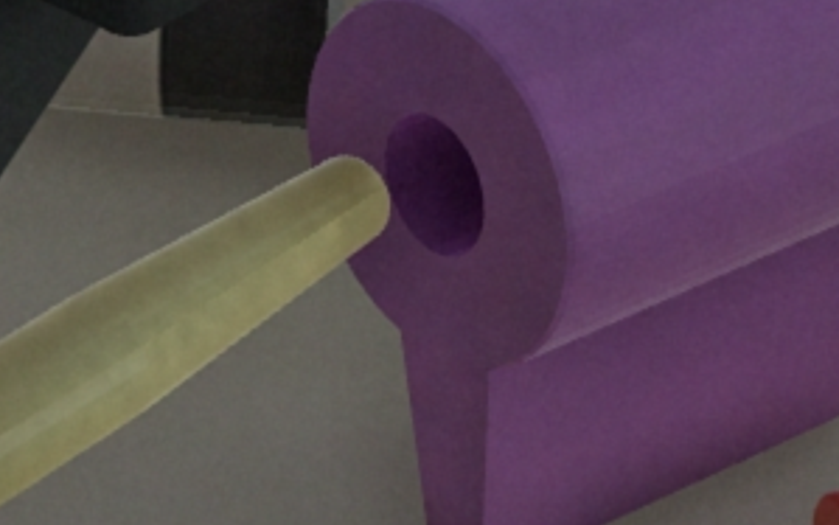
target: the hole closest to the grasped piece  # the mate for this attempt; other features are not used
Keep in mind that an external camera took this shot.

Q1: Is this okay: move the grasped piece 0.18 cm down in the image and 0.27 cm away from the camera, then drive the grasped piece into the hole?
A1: Not yet. Swing the grasped piece's tail end 8.2° up in the image and 6.5° away from the camera, pivoting on its leading end. Then make that move, and guide it straight in.
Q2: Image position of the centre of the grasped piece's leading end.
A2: x=362, y=191
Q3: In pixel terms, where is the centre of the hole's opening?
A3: x=434, y=185
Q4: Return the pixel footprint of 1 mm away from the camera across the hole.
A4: 7.3
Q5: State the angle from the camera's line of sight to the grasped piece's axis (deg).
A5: 48.0°
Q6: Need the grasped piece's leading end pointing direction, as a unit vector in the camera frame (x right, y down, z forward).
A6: [0.62, -0.41, 0.66]
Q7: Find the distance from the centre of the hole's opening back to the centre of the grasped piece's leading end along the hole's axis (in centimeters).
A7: 0.89 cm
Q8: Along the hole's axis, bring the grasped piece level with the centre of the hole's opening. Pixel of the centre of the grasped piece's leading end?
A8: x=444, y=157
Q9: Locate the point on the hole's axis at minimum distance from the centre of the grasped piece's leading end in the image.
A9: x=352, y=218
